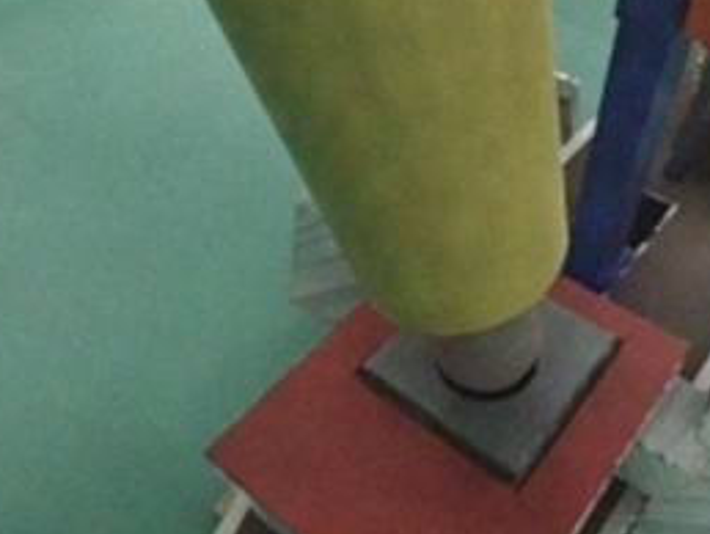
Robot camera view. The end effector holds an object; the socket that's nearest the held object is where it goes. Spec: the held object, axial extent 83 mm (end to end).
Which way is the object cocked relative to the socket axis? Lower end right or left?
Right
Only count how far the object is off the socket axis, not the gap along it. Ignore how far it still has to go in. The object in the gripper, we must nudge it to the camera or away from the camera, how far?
Away from the camera, 1.8 mm.
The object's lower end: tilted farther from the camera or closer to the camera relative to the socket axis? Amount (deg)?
Farther, 2°
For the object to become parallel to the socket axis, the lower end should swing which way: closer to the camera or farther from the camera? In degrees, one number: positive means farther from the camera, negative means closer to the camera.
-2
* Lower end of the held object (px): [490, 352]
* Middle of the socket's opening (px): [486, 355]
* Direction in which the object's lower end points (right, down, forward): [0.22, 0.54, 0.81]
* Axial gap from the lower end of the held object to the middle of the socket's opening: 3.7 mm
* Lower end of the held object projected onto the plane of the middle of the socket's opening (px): [489, 366]
